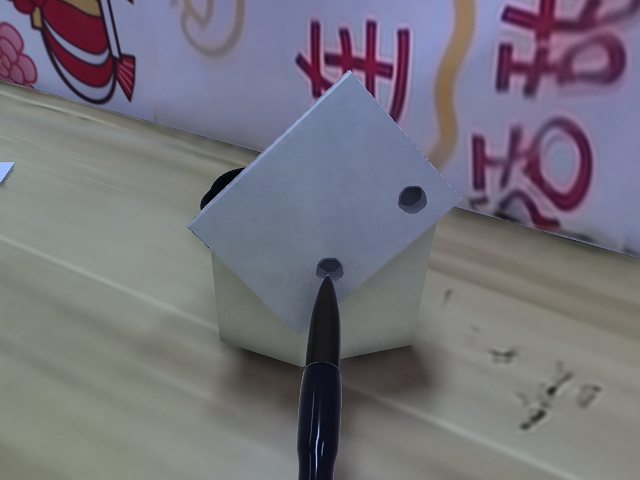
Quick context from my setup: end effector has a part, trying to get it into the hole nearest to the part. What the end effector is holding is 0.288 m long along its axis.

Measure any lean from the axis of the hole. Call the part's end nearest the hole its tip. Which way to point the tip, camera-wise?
Away from the camera.

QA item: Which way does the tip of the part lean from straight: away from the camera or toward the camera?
The tip leans 23° toward the camera.
